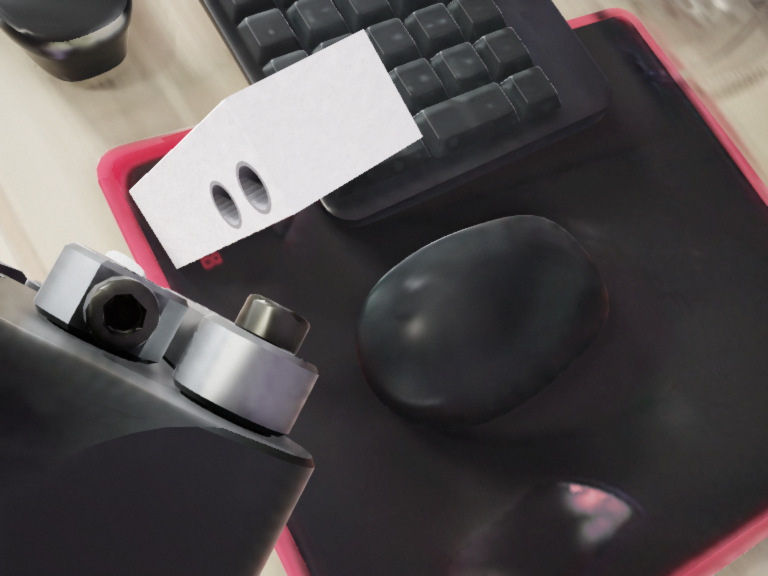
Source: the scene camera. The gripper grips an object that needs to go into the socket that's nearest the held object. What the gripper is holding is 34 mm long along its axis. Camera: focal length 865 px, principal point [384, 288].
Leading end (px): [130, 261]
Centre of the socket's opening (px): [253, 188]
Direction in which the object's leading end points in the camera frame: [0.44, -0.76, 0.48]
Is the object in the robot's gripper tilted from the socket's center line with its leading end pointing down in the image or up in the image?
Up
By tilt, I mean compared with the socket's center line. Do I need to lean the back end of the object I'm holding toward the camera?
No.
